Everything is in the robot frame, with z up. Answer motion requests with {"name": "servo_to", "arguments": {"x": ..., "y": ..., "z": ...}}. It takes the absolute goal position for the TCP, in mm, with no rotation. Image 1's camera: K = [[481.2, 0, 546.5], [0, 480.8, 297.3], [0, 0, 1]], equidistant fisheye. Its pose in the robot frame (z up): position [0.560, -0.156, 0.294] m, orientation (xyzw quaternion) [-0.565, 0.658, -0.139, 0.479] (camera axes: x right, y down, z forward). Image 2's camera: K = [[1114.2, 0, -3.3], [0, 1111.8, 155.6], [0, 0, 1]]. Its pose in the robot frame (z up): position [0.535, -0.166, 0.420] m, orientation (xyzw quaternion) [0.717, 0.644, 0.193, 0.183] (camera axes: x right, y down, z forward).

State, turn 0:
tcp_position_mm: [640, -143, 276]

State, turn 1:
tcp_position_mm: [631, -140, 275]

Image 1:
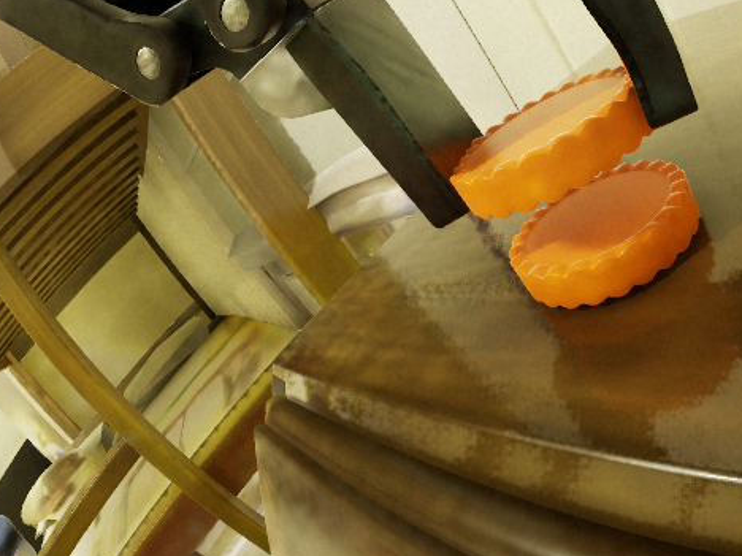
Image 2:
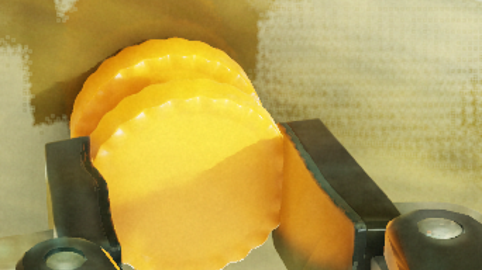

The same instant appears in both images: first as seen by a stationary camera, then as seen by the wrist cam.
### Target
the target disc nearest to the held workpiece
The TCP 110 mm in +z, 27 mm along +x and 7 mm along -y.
{"name": "servo_to", "arguments": {"x": 658, "y": -147, "z": 385}}
